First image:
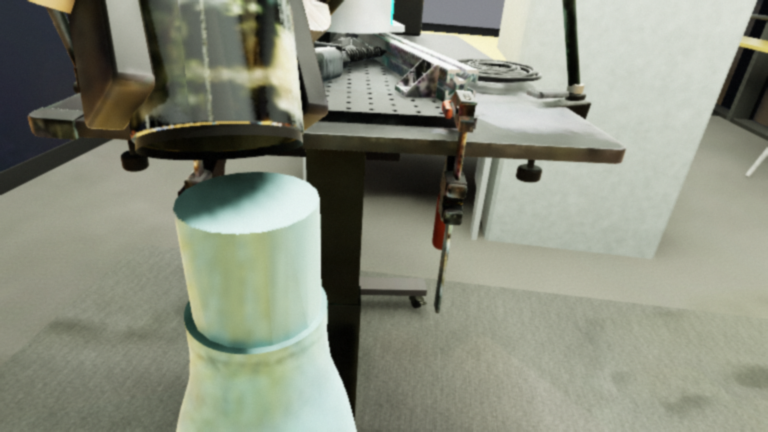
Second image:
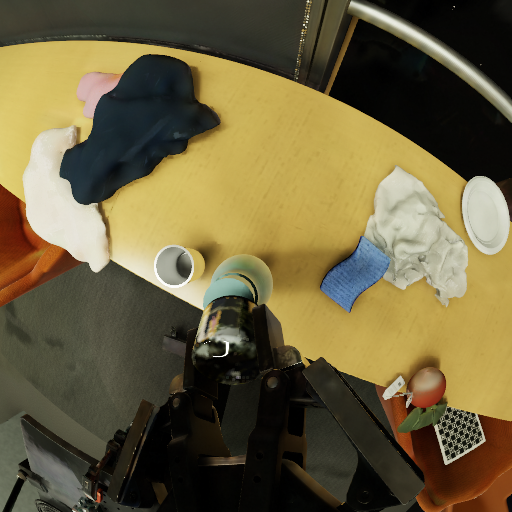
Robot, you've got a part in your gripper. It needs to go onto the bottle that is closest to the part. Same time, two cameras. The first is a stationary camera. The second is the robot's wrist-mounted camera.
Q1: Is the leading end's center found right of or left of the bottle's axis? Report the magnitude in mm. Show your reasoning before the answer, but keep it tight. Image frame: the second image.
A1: Leading end at (234, 320), bottle at (228, 304)
Gap along the axis ≈ 8.8 mm
Pushed straight on, it lands at (235, 316)
Its miss has a component of 6.9 px right
Scale that way ≈ 1.62 px/mm
Offset = 6.9 / 1.62 = 4.3 mm
So: Right, 4.3 mm
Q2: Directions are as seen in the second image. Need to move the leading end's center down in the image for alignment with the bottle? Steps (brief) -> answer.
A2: Leading end at (234, 320), bottle at (228, 304)
Gap along the axis ≈ 8.8 mm
Pushed straight on, it lands at (235, 316)
Its miss has a component of 12.6 px down in the image
Scale that way ≈ 1.59 px/mm
Offset = 12.6 / 1.59 = 7.9 mm
So: No
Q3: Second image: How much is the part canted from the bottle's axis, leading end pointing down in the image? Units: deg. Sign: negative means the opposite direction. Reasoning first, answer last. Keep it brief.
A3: Leading end at (234, 320)
30 mm back along its center line: (230, 359)
If it were straight, that would be at (227, 334)
The difference has a component of 27.6 px down in the image
At about 1.93 px/mm, that's 27.6 / 1.93 = 14.3 mm
Its tail end leans asin(14.3 / 30) = 28° that way, so its leading end points up in the image
So: -28
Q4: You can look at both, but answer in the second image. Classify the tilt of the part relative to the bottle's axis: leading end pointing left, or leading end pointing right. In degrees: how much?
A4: Left, 1°
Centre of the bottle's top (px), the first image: (248, 197)
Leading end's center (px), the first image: (224, 150)
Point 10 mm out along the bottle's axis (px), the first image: (245, 156)
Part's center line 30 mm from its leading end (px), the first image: (208, 20)
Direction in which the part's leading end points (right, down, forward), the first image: [0.11, 0.99, 0.02]
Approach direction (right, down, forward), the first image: [-0.07, 0.88, 0.47]
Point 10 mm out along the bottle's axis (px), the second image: (226, 306)
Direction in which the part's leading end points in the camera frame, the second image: [0.00, -0.46, 0.89]
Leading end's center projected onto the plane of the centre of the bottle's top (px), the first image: (227, 185)
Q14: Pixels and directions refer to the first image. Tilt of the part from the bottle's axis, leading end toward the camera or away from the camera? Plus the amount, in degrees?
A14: Toward, 28°
